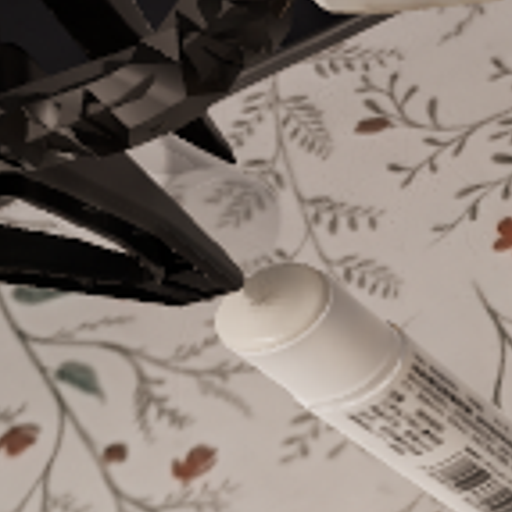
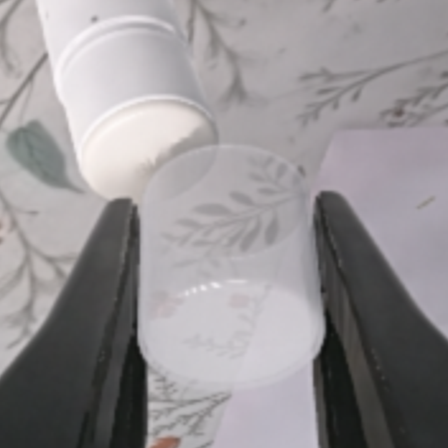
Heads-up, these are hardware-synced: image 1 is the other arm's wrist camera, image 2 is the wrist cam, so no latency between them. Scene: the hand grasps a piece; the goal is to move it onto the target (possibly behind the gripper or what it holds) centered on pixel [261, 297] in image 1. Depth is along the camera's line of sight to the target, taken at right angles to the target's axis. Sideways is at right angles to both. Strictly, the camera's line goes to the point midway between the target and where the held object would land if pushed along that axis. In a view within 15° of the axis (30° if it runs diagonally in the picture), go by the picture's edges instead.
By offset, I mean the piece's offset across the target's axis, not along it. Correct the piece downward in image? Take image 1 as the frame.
Yes
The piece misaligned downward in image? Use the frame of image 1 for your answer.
No
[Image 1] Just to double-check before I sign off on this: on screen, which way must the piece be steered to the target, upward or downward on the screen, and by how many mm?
Downward, 5.4 mm
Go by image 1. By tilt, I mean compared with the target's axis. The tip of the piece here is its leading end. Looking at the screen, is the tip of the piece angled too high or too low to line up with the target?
Too high
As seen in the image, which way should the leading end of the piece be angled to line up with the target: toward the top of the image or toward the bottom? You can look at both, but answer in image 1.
bottom
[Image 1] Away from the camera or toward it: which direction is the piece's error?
Away from the camera.
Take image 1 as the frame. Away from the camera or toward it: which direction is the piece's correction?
Toward the camera.
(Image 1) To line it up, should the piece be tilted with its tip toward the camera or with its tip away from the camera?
Tilt it 10° with its tip toward the camera.
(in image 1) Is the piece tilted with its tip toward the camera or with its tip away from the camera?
It's tilted 10° with its tip away from the camera.
